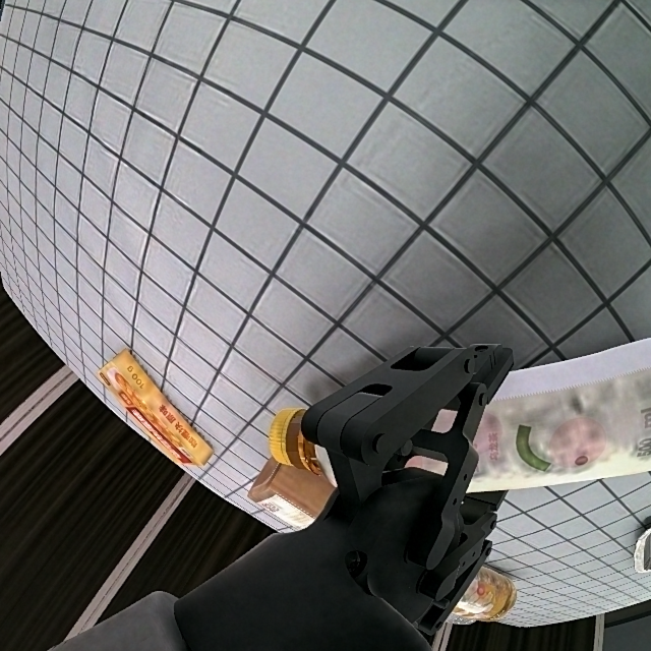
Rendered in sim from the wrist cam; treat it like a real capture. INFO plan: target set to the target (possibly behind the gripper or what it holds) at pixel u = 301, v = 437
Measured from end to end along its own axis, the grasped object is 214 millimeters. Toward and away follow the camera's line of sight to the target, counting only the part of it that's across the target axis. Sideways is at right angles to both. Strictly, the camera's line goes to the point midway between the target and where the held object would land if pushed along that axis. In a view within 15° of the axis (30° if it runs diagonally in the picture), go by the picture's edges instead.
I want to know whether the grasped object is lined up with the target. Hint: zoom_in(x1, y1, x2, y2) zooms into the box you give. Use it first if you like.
zoom_in(230, 380, 350, 500)
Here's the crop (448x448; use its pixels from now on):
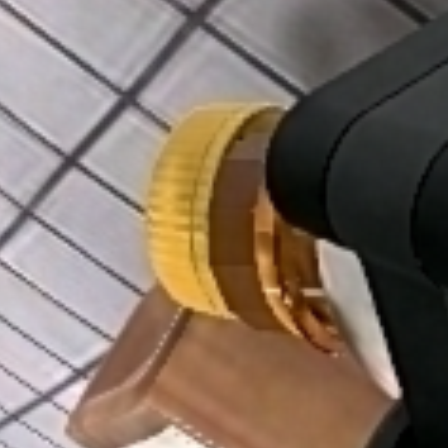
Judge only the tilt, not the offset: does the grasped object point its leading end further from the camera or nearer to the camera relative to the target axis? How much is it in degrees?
4 degrees further
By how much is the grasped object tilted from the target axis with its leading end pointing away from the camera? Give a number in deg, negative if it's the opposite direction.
+4
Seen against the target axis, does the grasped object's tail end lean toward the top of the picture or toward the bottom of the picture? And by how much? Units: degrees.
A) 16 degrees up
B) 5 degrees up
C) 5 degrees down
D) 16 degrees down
B
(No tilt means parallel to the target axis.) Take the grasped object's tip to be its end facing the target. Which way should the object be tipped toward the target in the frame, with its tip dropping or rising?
rising
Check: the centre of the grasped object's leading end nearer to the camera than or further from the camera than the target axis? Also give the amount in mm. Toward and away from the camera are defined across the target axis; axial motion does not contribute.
10.9 mm nearer
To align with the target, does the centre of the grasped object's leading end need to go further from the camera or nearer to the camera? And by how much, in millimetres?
10.9 mm further
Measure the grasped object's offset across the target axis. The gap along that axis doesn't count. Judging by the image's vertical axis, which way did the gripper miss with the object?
Down
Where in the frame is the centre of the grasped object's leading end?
(267, 230)
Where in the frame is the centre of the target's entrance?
(268, 213)
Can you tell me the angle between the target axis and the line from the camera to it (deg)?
59
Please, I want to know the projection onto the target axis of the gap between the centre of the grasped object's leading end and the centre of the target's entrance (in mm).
6.7
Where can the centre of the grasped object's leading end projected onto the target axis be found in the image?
(301, 217)
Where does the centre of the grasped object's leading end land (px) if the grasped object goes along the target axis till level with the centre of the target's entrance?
(233, 226)
